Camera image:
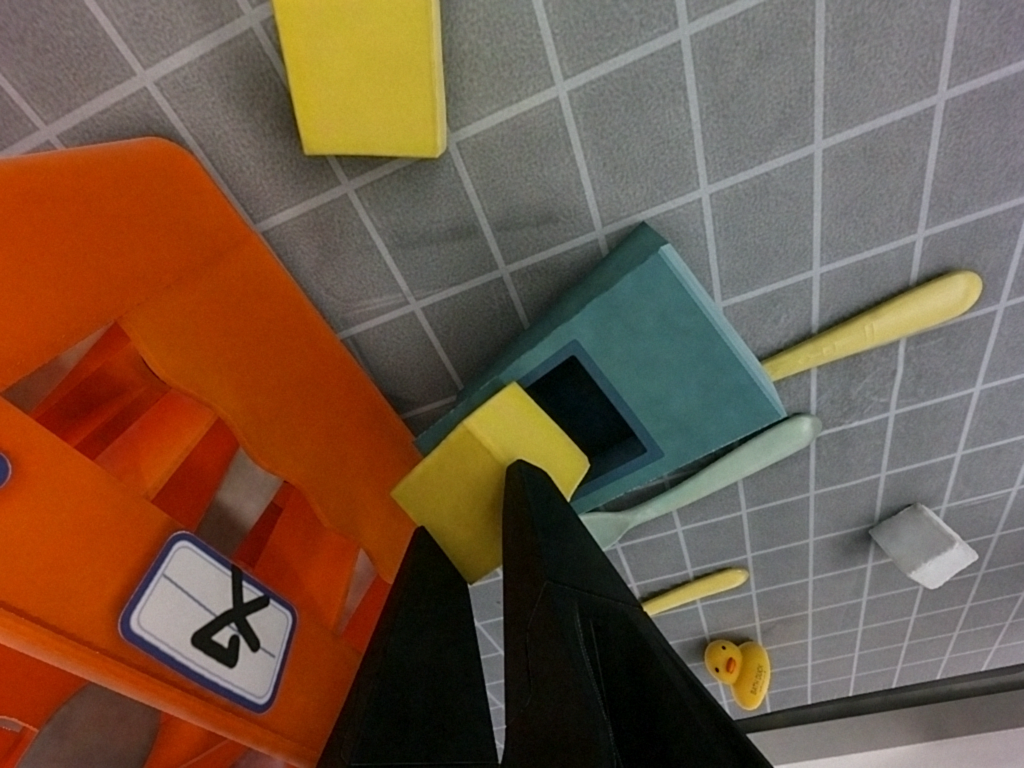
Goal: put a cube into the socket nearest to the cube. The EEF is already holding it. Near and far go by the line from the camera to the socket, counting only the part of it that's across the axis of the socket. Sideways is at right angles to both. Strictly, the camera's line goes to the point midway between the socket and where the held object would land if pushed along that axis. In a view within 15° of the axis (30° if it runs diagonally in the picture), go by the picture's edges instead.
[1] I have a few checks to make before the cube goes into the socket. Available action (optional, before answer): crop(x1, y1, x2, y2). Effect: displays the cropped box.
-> crop(260, 170, 700, 610)
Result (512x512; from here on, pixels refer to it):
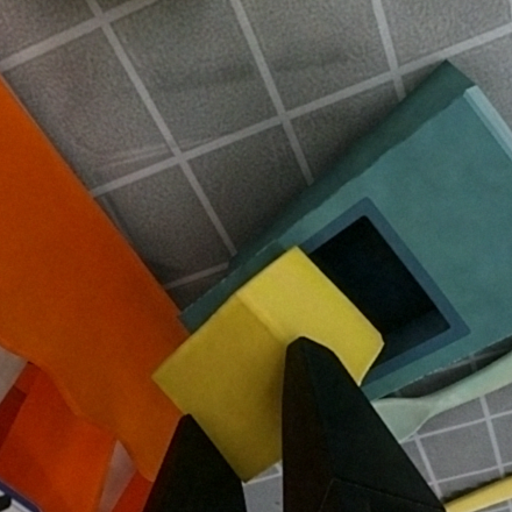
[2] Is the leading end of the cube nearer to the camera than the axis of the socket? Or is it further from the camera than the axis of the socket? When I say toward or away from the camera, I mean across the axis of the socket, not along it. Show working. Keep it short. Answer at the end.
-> Leading end at (298, 326), socket at (354, 304)
Gap along the axis ≈ 4.0 mm
Pushed straight in, it lands at (304, 320)
Its miss has a component of 43.5 px further from the camera
Scale that way ≈ 3.09 px/mm
Offset = 43.5 / 3.09 = 14.1 mm
Answer: Further
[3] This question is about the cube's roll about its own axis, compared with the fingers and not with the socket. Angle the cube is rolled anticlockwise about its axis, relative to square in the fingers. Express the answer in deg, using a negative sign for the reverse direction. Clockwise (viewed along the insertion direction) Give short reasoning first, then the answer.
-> Across its leading end, its midline runs from (256, 281) to (341, 372)
Square in the fingers, that would run from (259, 278) to (338, 374)
So it's rolled about 4° anticlockwise
Answer: 4
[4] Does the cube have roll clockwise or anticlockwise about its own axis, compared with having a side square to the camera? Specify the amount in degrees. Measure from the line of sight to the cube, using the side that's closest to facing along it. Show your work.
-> Across its leading end, its midline runs from (256, 281) to (341, 372)
Square to the camera, that would run from (250, 287) to (347, 366)
So it's rolled about 10° clockwise
Answer: 10° clockwise
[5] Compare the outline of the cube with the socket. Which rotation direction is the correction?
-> Clockwise
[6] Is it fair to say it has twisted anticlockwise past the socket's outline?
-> Yes
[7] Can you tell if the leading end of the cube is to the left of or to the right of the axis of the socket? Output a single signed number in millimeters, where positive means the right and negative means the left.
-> -8.1
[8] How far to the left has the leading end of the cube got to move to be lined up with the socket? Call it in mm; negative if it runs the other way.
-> -8.1
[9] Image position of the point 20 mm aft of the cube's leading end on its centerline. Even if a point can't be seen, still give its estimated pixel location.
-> (268, 364)
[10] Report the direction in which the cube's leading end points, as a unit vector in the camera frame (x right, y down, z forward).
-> [0.37, -0.32, 0.87]
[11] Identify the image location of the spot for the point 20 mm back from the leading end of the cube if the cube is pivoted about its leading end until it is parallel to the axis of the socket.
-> (267, 363)
